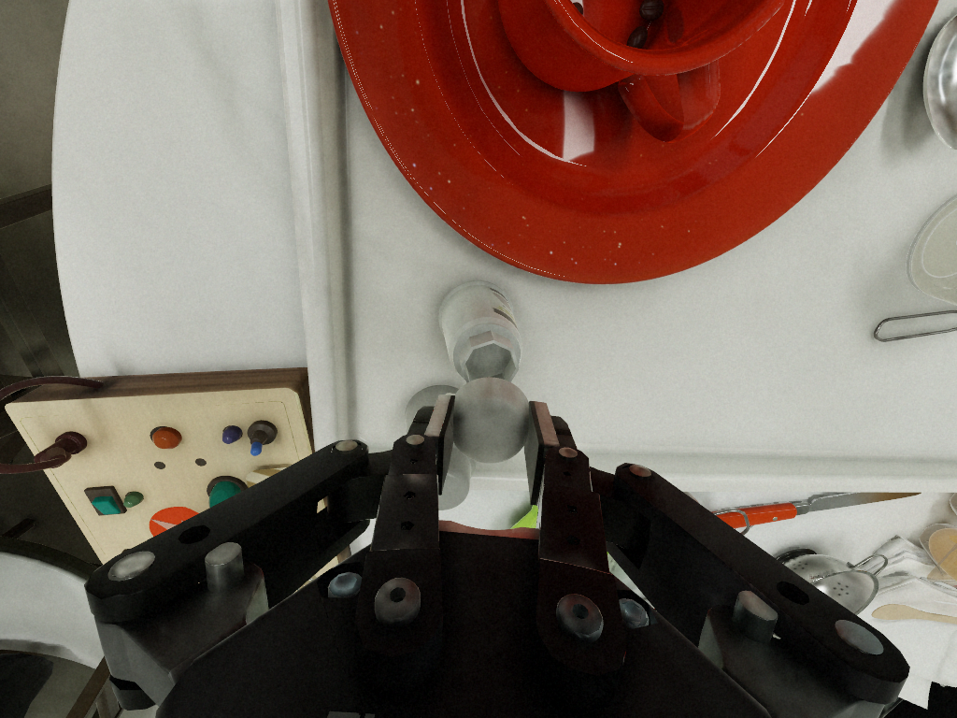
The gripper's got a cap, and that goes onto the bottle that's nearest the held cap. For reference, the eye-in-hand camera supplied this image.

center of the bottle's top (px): (490, 367)
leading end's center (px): (490, 413)
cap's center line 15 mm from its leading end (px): (489, 434)
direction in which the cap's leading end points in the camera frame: [0.05, -0.41, 0.91]
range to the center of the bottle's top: 17.5 cm
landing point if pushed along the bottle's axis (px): (483, 384)
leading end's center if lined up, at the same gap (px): (497, 394)

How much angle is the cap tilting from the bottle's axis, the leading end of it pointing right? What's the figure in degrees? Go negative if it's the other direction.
+7.9

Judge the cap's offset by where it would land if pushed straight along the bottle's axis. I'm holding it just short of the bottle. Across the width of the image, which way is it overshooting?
To the left.

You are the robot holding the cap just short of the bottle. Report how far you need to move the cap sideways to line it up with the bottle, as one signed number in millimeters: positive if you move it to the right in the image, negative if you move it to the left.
+4.7 mm

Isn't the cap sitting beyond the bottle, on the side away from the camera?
Yes

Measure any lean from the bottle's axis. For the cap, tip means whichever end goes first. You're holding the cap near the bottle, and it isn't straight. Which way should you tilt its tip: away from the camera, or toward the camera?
toward

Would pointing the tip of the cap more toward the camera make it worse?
No
